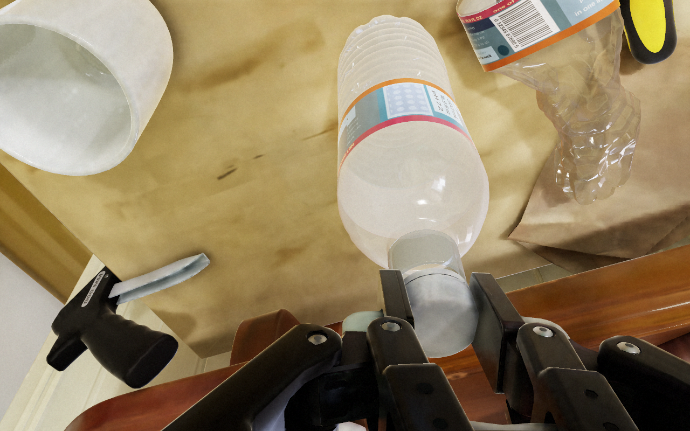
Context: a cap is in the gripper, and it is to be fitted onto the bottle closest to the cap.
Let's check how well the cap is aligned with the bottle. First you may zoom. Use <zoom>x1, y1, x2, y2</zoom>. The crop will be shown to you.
<zoom>350, 230, 480, 360</zoom>
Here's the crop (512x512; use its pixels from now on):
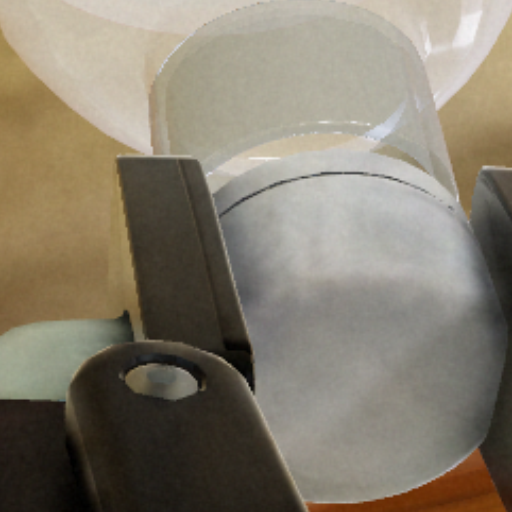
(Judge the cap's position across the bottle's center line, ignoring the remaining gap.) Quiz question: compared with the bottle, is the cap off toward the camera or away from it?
Away from it
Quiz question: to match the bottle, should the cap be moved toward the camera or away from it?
Toward it
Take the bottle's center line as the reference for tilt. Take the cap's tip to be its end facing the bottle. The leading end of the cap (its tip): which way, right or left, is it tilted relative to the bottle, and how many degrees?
Left, 3°
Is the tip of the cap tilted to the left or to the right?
The tip is tilted to the left.
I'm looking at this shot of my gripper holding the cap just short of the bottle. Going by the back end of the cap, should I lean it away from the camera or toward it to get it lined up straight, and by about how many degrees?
Away from the camera, 11°
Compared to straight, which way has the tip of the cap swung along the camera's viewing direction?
Away from the camera
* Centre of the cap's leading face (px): (321,271)
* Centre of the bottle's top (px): (310,227)
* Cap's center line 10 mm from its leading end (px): (341,348)
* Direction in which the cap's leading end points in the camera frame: [-0.01, -0.48, 0.88]
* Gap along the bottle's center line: 4 mm
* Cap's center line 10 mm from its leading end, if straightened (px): (338,364)
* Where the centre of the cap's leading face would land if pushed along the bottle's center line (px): (314,234)
